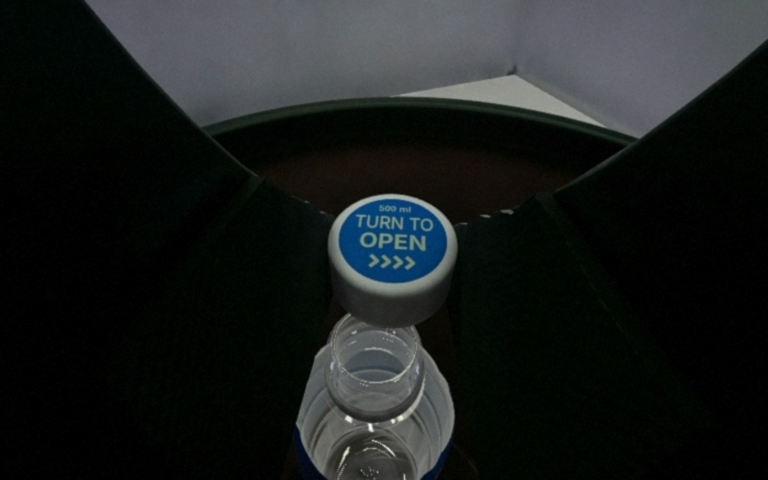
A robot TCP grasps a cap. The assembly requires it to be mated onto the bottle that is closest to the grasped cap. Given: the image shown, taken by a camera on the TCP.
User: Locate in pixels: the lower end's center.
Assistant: [390, 273]

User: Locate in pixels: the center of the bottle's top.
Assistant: [375, 341]

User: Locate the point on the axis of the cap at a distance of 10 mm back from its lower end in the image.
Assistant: [392, 250]

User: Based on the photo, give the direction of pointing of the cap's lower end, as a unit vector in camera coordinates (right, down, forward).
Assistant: [-0.02, 0.63, 0.78]

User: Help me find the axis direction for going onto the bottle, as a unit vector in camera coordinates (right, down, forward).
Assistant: [-0.03, 0.70, 0.72]

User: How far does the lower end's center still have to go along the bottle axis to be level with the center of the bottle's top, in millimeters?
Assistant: 17 mm

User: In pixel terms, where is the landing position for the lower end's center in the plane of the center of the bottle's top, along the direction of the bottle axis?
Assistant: [388, 310]

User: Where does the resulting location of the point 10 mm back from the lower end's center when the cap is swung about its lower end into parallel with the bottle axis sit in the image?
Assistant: [392, 247]

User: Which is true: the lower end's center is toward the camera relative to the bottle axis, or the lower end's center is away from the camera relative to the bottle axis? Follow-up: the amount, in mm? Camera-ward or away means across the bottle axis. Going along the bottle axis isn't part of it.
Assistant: Away, 10 mm

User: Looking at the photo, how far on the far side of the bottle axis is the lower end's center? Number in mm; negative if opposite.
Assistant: 10

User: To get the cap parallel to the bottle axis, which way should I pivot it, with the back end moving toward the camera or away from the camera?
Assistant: Away

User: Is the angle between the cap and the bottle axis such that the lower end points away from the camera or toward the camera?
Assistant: Away

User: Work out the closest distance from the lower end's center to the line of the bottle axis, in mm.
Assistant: 11 mm
